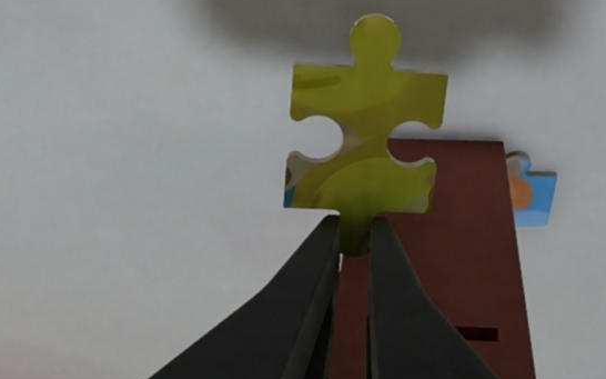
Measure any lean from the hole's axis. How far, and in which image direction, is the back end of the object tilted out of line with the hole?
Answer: 8° to the right
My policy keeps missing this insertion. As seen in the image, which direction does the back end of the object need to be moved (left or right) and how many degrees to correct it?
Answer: Left, 8 degrees
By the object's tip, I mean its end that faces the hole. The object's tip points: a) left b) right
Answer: a
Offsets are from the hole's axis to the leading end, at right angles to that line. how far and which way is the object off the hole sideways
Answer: 17.8 mm left
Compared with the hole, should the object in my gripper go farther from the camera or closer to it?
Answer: It should go farther from the camera.
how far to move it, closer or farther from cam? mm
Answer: farther, 1.5 mm
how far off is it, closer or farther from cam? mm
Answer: closer, 1.5 mm
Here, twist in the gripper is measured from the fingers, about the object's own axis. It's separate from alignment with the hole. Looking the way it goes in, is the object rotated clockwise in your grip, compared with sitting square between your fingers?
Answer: No
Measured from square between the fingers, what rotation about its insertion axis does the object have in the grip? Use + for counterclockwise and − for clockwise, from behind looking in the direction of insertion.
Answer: 5°
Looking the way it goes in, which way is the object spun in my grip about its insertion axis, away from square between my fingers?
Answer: Counterclockwise
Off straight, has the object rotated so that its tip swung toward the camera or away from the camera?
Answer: Toward the camera
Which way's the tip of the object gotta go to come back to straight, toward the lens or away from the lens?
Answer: Away
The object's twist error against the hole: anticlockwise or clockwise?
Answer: The twist error is anticlockwise.
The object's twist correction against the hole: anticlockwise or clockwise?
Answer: The twist correction is clockwise.
